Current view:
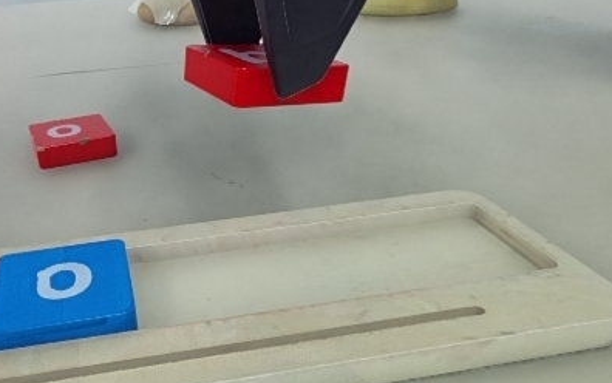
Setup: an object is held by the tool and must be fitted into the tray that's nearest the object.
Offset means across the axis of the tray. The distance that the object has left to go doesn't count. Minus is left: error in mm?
-16.3 mm

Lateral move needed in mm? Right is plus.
16.3 mm

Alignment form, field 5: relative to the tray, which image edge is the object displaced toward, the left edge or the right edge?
Left edge

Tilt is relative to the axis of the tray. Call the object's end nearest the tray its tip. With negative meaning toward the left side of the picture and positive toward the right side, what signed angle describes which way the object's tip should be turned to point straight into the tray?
+6°

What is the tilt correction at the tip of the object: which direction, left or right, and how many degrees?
Right, 6°

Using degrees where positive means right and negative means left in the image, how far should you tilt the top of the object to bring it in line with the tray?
-6°

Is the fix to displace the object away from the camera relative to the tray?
No

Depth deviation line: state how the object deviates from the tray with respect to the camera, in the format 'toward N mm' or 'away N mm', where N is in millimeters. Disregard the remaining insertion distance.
away 23.6 mm

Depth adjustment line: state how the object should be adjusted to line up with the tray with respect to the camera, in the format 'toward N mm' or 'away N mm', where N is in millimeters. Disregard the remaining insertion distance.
toward 23.6 mm

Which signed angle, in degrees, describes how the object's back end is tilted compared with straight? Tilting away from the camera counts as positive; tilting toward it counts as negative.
+4°
